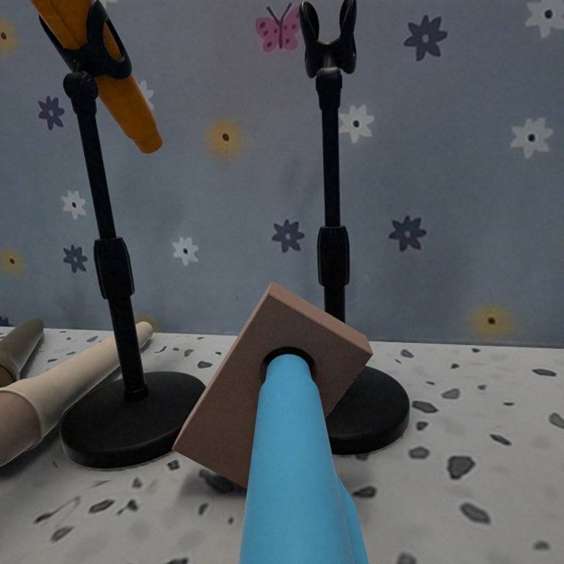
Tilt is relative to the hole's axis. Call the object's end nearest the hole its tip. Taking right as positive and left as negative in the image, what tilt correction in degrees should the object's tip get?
4°
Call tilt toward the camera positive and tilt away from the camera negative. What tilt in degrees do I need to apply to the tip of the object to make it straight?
-5°
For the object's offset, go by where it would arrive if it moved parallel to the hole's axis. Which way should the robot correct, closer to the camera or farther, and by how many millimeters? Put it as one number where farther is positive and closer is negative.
+1.7 mm
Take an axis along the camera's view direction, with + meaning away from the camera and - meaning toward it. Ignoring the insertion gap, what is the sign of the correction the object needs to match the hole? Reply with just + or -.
+
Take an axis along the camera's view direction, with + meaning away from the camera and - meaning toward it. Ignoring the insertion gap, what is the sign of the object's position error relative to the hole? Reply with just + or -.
-
